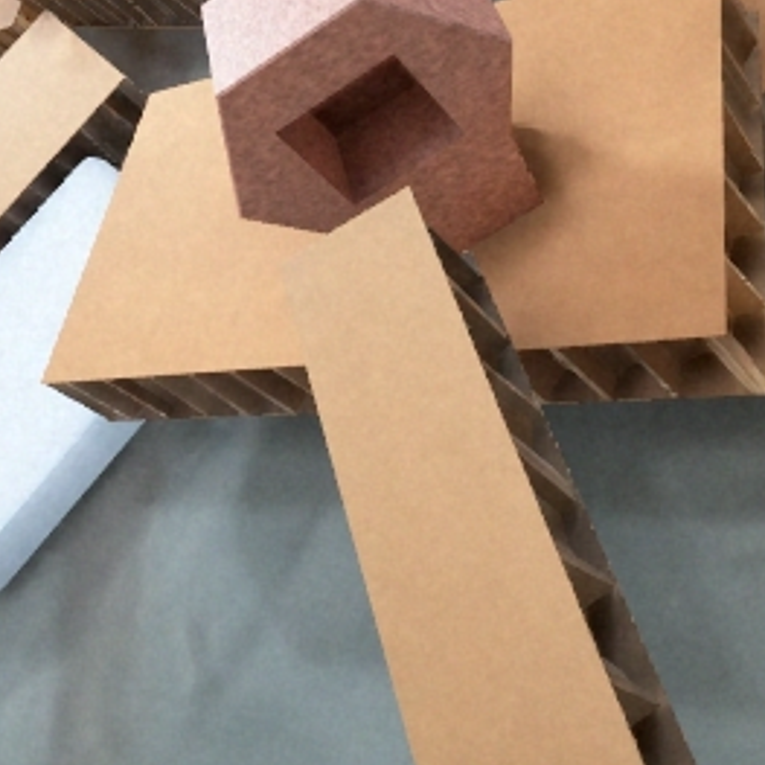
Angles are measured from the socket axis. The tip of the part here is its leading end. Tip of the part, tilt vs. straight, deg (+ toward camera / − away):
7°
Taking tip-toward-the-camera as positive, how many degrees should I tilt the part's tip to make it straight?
-7 degrees
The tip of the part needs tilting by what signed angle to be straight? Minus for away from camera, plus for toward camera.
-7°
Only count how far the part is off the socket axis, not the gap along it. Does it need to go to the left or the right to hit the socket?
right
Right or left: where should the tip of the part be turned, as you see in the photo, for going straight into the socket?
right
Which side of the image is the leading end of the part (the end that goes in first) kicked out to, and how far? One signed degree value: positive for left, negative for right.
3°
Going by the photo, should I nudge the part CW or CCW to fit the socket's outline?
Nudge it 3° CCW.
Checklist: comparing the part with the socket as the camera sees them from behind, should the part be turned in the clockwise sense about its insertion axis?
No
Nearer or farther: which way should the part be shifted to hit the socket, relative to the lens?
Nearer
